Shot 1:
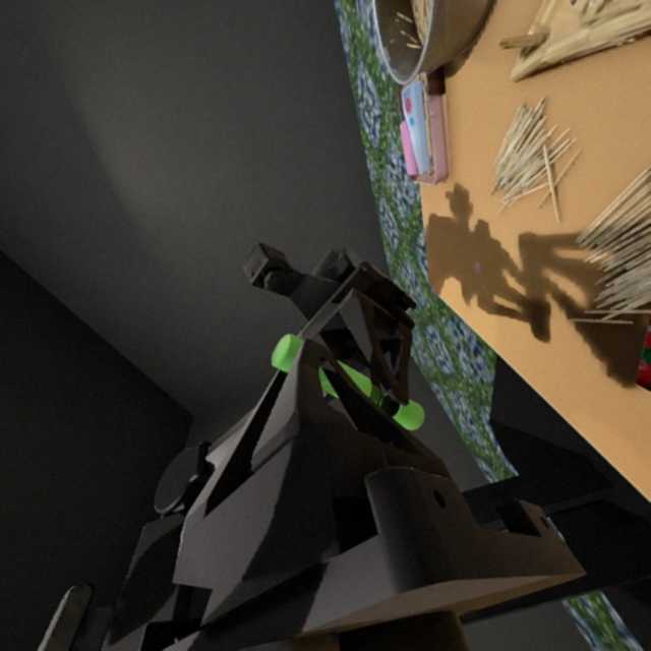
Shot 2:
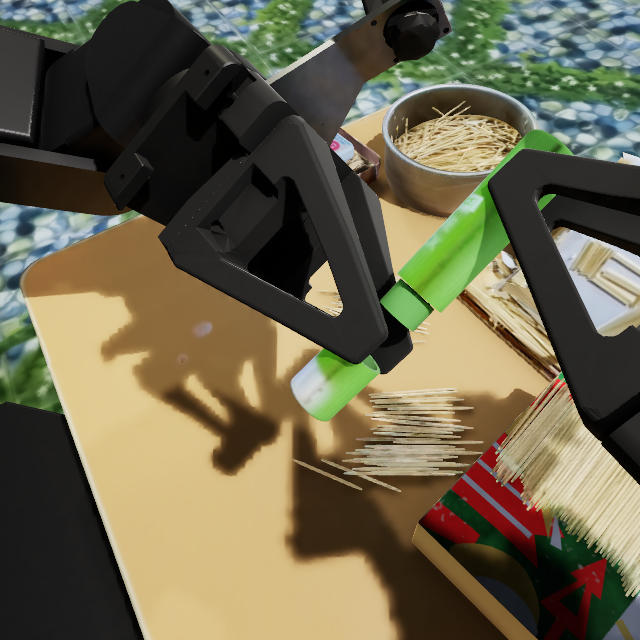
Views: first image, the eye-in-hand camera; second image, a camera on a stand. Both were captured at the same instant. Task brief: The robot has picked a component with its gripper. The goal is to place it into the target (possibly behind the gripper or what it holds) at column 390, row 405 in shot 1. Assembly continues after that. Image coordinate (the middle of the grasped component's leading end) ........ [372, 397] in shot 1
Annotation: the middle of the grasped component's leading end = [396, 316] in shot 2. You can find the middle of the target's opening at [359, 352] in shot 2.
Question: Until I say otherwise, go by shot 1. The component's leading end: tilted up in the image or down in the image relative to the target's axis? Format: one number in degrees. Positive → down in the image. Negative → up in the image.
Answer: 2.0
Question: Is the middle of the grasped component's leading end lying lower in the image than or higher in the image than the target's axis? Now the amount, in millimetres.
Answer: 0 mm
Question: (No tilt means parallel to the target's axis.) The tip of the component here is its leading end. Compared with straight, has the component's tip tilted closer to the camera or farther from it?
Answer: Closer to the camera.
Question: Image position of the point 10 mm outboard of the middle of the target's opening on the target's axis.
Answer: [380, 400]
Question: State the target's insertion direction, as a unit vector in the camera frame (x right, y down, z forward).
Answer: [0.77, 0.45, 0.46]
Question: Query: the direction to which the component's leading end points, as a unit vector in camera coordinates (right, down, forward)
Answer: [0.77, 0.49, 0.42]
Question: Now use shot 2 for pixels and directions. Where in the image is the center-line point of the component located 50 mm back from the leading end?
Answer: [509, 197]
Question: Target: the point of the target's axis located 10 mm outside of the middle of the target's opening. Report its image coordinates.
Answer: [381, 331]
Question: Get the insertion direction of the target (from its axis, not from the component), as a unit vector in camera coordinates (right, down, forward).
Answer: [-0.69, 0.69, 0.22]
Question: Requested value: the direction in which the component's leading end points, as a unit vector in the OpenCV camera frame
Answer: [-0.66, 0.72, 0.19]
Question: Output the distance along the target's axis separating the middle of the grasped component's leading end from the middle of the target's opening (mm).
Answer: 17 mm
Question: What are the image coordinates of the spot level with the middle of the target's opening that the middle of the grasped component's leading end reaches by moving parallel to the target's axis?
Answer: [359, 352]
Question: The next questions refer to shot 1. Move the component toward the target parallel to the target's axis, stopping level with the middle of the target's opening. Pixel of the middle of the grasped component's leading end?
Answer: [389, 405]
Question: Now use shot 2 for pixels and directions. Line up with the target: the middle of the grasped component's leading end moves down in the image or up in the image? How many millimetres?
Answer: 0 mm
